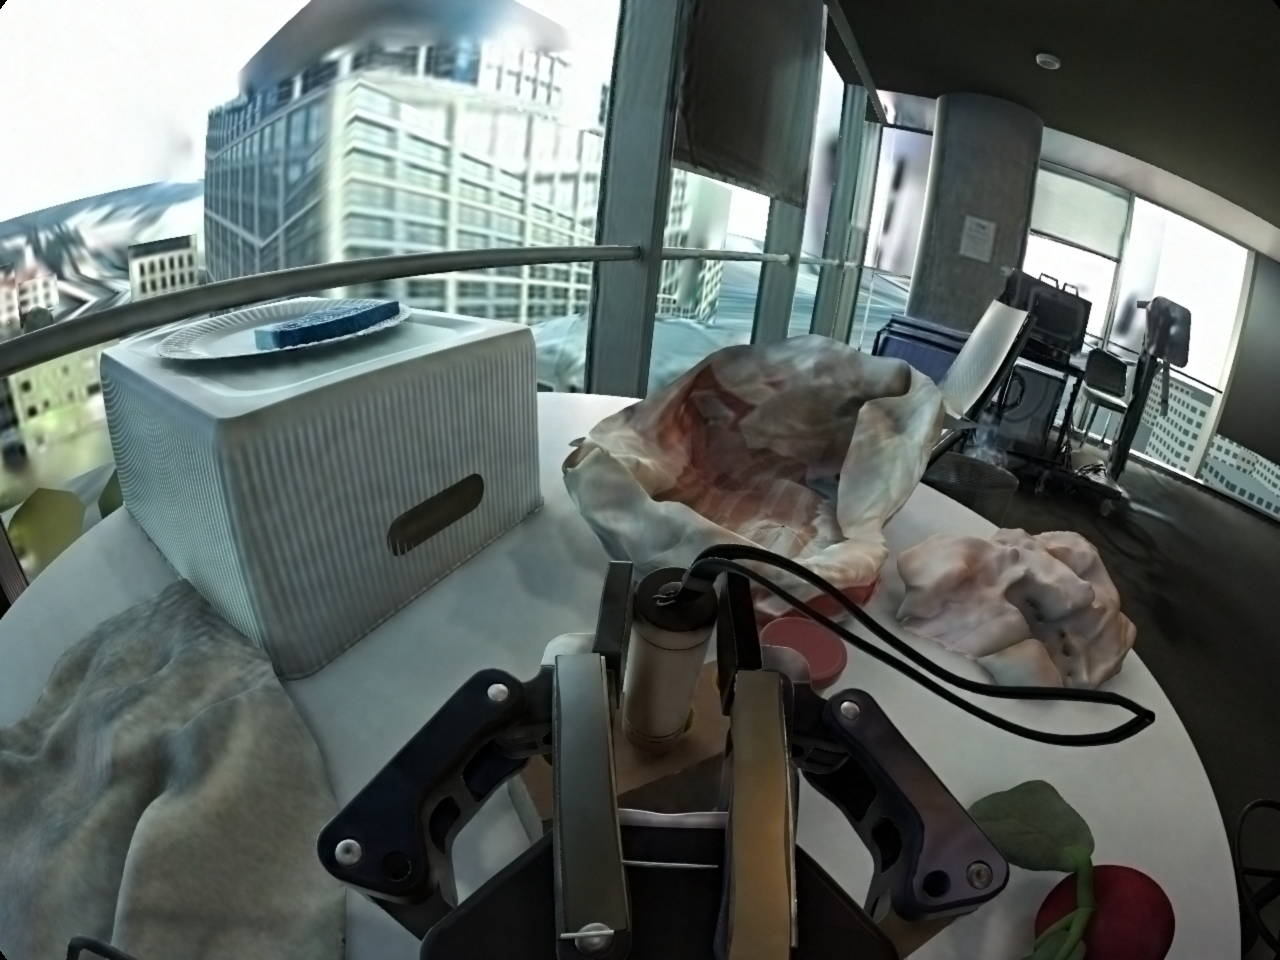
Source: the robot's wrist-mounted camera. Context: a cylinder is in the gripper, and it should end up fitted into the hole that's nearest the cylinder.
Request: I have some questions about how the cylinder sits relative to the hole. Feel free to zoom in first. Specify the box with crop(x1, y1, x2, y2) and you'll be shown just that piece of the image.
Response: crop(520, 460, 890, 830)
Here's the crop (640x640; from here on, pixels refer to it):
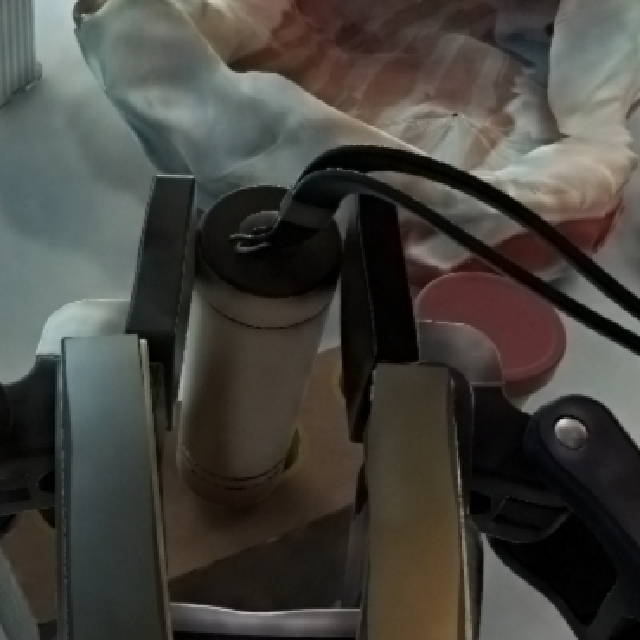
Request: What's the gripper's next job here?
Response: Swing the cylinder's rear end 12° away from the camera, pivoting on its leading end. Move the cylinder 4 mm right and 12 mm away from the camera. Then push it straight in.
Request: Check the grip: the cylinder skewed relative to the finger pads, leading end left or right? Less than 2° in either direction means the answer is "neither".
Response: left
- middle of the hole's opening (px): [249, 439]
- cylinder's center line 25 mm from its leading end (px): [239, 413]
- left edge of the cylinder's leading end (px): [177, 450]
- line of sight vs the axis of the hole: 40°
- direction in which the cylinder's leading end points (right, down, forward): [-0.06, 0.78, 0.63]
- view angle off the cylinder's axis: 26°
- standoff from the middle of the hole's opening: 5 mm
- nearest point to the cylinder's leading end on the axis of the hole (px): [252, 426]
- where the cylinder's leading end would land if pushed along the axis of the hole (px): [227, 474]
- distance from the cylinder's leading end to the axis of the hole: 13 mm
